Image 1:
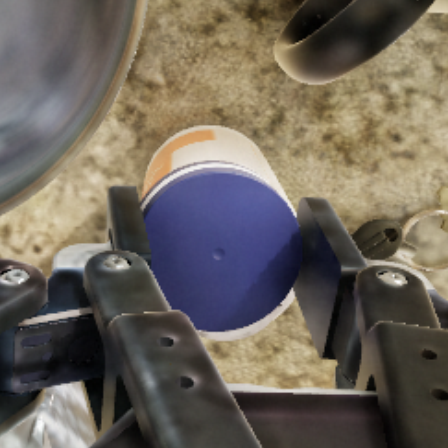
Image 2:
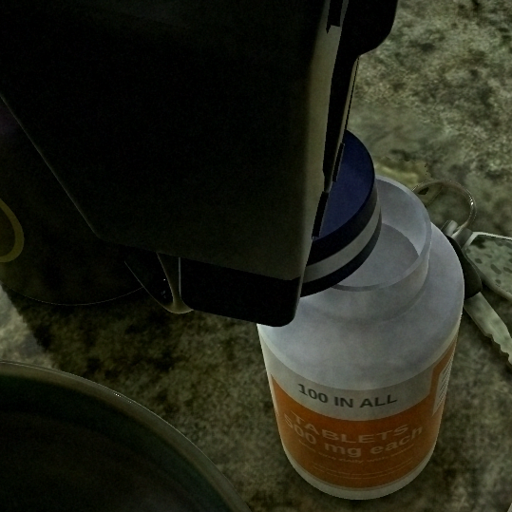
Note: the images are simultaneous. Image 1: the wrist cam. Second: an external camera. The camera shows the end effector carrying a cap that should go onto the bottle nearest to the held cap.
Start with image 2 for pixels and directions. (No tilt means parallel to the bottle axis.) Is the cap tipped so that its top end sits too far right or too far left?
left
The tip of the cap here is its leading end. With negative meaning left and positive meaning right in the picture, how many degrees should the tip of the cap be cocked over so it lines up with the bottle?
-4°
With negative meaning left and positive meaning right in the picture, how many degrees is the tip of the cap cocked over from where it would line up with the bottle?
4°
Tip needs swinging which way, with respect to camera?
Away from the camera.
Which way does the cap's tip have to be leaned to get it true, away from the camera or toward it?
Away
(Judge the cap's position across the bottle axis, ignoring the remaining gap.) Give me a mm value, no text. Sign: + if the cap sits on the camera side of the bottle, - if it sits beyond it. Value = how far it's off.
2
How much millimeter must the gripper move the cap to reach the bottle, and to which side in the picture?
15 mm to the right
